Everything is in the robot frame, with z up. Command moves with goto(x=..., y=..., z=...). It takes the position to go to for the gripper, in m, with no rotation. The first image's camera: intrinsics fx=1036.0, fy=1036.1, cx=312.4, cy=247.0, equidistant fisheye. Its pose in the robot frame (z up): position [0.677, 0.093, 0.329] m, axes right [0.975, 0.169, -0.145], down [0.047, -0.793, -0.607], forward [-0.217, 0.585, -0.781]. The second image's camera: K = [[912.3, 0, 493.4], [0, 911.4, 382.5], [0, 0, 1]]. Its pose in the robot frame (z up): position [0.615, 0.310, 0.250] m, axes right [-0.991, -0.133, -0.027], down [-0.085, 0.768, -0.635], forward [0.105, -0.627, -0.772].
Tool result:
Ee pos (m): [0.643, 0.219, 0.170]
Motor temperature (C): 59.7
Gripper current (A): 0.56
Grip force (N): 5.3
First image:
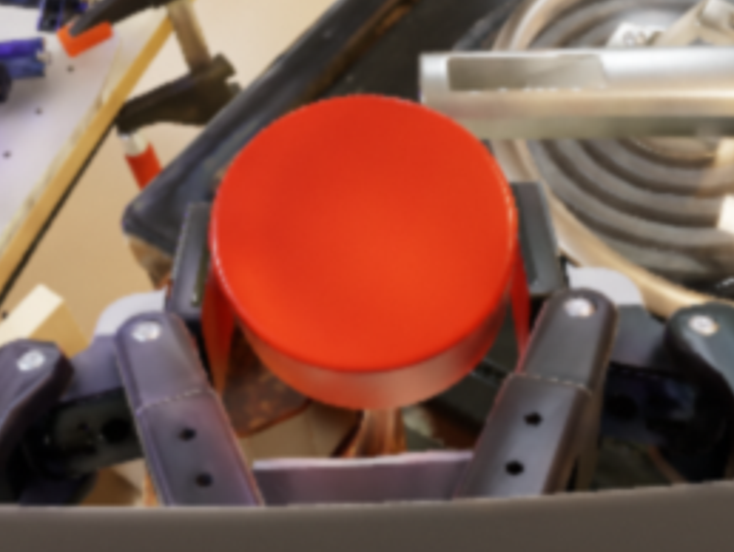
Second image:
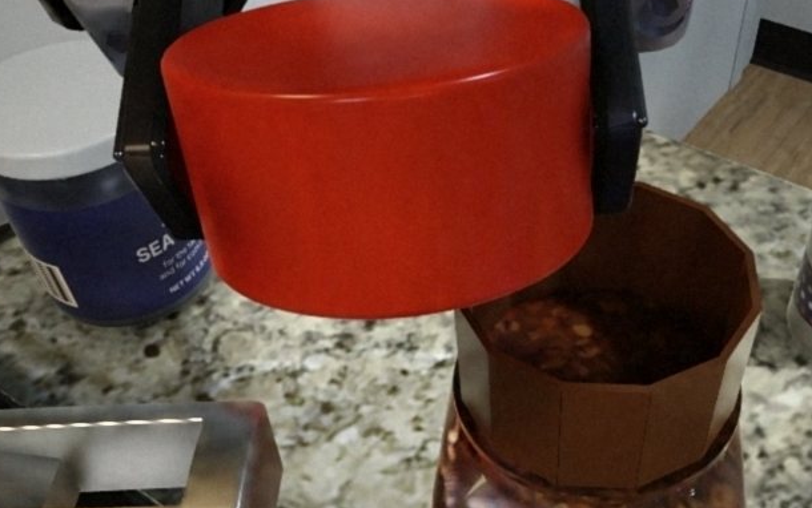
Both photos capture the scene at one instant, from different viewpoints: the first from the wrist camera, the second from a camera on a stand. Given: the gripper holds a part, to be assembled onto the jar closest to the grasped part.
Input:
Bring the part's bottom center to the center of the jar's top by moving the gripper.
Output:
goto(x=0.613, y=0.211, z=0.157)
